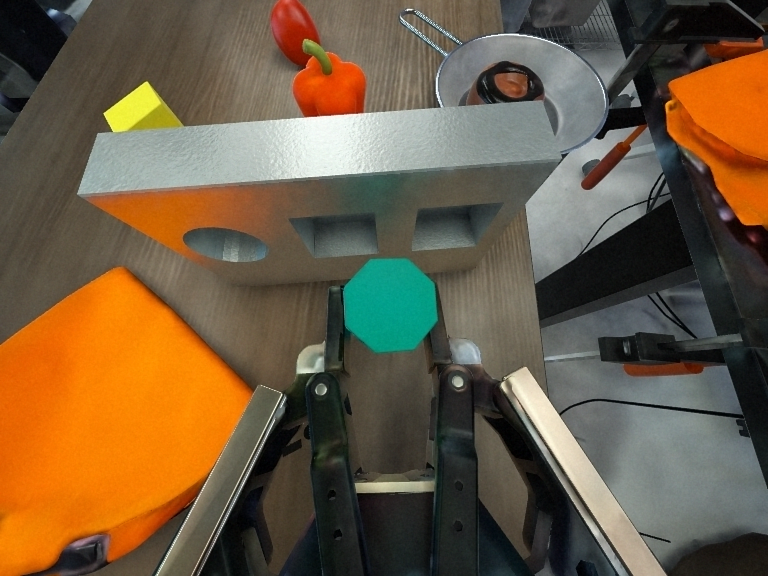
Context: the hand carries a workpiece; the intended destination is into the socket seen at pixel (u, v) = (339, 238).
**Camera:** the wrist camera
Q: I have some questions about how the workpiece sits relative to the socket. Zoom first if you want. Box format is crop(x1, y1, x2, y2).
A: crop(130, 80, 480, 430)
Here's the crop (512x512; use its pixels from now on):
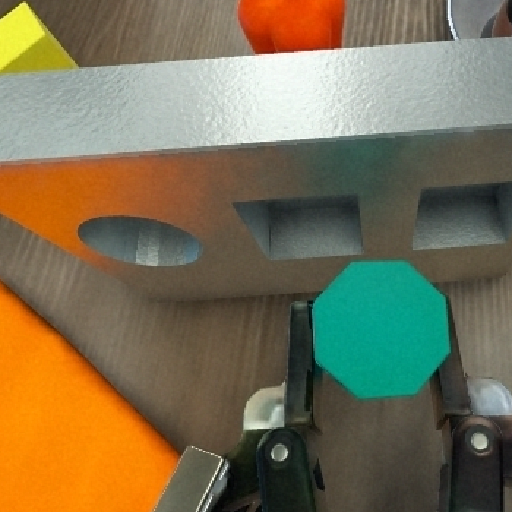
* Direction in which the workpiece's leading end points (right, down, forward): [-0.06, -0.99, 0.12]
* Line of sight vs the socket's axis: 61°
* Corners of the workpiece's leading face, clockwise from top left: [346, 261], [411, 260], [382, 286], [334, 287]

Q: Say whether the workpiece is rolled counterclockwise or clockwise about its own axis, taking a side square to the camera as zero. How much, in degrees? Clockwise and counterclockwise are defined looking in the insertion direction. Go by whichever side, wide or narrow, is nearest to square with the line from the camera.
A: Clockwise, 10°
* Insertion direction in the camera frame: [-0.07, -0.95, 0.31]

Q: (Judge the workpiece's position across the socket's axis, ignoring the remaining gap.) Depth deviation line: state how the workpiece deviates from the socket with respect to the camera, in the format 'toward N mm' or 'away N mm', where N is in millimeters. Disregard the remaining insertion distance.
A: toward 3.9 mm

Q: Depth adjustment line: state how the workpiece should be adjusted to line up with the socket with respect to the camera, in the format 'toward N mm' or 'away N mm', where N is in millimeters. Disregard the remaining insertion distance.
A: away 3.9 mm
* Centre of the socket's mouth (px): [306, 231]
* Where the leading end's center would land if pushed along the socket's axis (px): [363, 224]

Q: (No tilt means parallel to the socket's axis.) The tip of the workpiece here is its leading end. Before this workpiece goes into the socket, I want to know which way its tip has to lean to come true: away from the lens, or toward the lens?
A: Away from the lens

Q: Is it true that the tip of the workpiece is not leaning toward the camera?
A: No
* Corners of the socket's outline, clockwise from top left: [230, 202], [357, 193], [363, 253], [269, 260]

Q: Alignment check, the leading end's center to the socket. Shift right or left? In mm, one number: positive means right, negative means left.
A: -19.3

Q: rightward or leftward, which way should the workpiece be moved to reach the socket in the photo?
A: leftward
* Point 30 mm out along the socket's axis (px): [308, 315]

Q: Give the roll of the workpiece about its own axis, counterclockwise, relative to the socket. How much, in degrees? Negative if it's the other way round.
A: -11

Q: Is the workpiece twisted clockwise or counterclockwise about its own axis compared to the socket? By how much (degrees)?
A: Clockwise, 11°

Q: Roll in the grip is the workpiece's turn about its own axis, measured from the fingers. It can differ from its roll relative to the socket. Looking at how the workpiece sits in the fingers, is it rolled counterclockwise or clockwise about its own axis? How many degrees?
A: Clockwise, 11°
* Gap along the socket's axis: 18.7 mm
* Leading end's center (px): [367, 275]
